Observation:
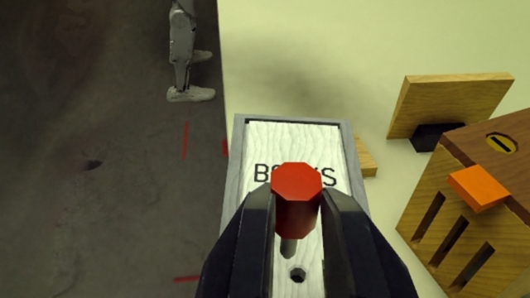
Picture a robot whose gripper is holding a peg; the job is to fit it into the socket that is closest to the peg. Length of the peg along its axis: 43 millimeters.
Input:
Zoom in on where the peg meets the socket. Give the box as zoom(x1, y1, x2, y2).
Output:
zoom(210, 188, 320, 298)
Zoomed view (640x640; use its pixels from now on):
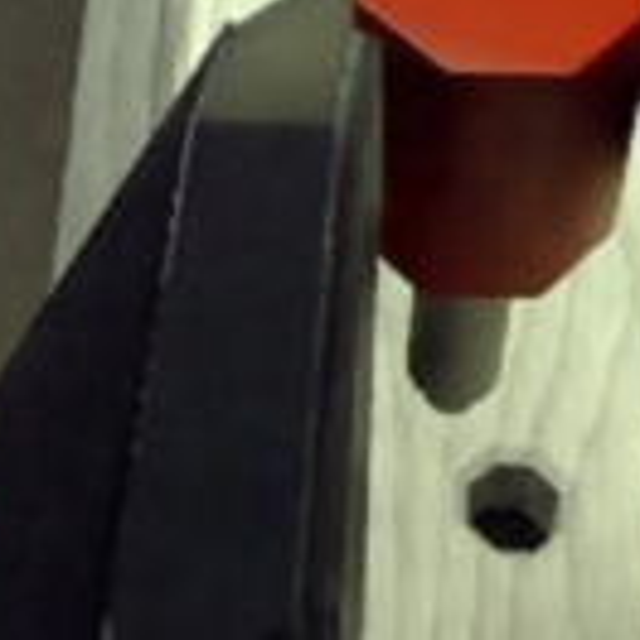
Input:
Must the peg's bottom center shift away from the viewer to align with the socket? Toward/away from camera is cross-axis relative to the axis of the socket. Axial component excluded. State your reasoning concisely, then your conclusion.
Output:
Bottom at (449, 395), socket at (515, 500)
Gap along the axis ≈ 30.0 mm
Pushed straight in, it lands at (412, 610)
Its miss has a component of 130.5 px toward the viewer
Scale that way ≈ 12.53 px/mm
Offset = 130.5 / 12.53 = 10.4 mm
Final answer: yes
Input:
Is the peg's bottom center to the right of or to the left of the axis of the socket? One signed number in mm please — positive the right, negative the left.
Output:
-5.8
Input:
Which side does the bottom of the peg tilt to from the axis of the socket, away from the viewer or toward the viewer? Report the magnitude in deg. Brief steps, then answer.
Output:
If it were straight, the peg would be seen about 31° from end-on
It's seen about 30° from end-on
Its back end leans 31 - 30 = 1° toward the viewer, so its bottom points away from the viewer
Final answer: away, 1°
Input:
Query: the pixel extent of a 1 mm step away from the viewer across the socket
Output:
12.0
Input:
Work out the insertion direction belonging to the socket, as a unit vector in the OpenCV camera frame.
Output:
[-0.05, 0.72, 0.70]
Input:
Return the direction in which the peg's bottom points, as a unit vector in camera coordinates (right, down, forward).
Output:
[-0.02, 0.71, 0.70]
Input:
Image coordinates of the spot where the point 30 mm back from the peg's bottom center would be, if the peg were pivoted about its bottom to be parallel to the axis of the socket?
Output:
(500, 107)
